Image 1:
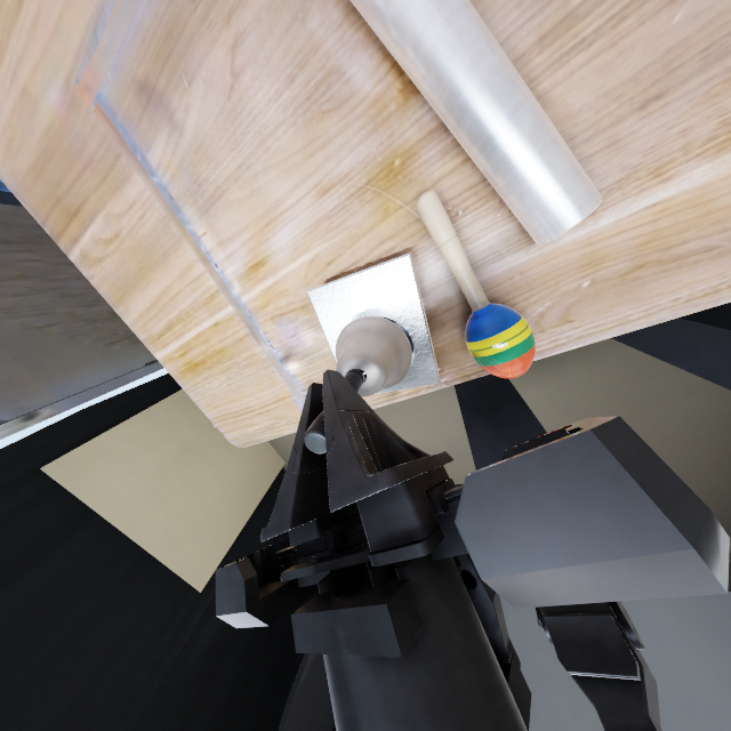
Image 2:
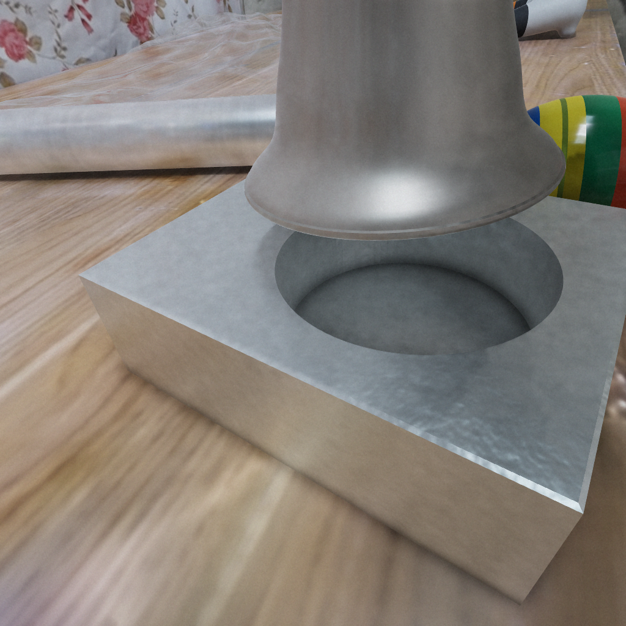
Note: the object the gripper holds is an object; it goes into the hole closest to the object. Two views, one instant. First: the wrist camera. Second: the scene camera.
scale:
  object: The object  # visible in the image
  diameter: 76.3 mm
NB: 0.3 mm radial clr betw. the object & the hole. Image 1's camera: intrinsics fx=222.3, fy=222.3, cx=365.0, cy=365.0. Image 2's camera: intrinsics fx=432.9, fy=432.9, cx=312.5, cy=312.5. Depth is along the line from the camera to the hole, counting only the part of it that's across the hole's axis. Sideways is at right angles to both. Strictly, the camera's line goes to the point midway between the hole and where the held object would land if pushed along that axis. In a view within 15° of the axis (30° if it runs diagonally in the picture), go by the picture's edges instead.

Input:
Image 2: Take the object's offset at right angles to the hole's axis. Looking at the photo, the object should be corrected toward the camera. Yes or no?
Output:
Yes
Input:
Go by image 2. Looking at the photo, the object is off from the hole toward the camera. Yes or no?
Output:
No
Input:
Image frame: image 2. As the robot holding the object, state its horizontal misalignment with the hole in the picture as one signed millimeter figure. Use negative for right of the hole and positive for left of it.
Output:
+6 mm
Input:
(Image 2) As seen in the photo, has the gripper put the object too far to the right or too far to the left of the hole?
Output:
It has put it too far to the left.
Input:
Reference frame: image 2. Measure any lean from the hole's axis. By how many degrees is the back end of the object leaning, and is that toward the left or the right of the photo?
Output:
4°, toward the left.
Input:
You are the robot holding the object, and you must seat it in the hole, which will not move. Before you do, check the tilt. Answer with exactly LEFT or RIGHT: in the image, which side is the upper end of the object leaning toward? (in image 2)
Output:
LEFT
